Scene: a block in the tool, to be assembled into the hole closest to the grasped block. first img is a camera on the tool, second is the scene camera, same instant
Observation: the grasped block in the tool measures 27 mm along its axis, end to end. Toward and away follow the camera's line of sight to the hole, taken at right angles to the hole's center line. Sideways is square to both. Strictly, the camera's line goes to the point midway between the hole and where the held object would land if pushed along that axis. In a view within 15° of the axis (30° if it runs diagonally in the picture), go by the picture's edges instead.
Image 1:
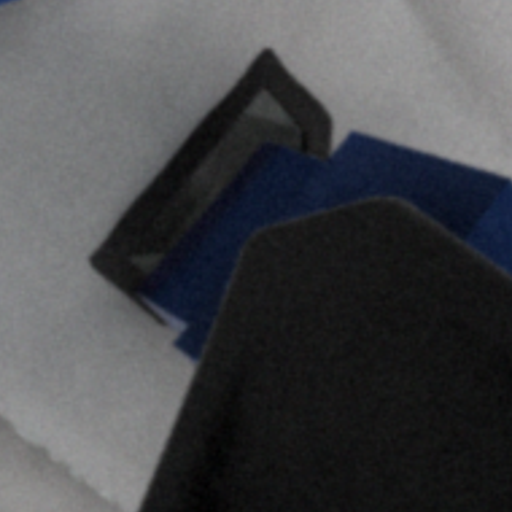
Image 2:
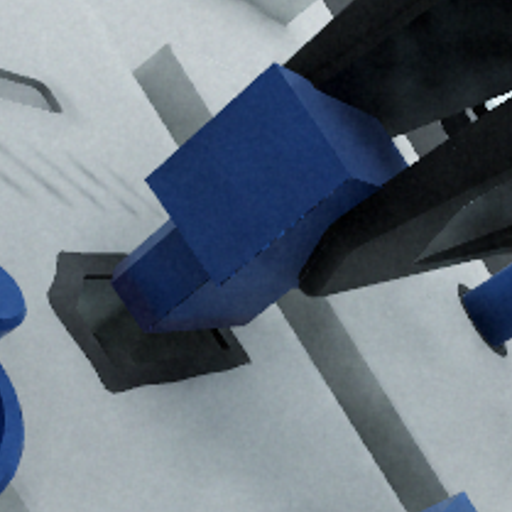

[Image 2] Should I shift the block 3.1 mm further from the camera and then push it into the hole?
Not yet. That move goes the wrong way. Swing the block's tail end 3° toward the bottom of the picture, pivoting on its leading end. Shift the block 3.1 mm nearer to the camera. Then guide it straight in.
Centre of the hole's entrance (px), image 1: (232, 204)
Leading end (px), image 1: (226, 243)
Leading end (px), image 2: (179, 299)
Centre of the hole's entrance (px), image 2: (153, 316)
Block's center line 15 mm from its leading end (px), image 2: (280, 214)
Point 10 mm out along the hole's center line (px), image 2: (224, 263)
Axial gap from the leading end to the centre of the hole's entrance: 1.7 mm
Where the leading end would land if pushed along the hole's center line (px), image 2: (167, 307)
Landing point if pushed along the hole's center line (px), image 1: (216, 237)
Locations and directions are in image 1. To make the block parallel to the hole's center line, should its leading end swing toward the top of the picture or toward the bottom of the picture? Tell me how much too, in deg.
0°
